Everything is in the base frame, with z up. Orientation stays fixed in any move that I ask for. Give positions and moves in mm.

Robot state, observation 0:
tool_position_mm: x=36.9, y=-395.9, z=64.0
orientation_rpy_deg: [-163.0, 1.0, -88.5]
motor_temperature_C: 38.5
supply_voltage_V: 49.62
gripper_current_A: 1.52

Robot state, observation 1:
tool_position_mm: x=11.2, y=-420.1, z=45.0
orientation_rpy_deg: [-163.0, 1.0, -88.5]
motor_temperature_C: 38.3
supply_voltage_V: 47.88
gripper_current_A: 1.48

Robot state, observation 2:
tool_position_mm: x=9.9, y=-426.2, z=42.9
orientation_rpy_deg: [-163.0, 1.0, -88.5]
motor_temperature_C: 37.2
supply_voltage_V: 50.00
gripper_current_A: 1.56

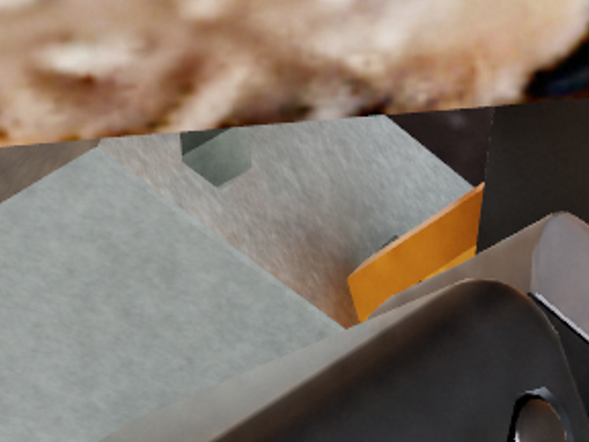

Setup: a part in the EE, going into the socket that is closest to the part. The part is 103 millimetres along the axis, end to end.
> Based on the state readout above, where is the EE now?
x=9.9, y=-426.2, z=42.9
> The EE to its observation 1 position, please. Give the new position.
x=11.2, y=-420.1, z=45.0
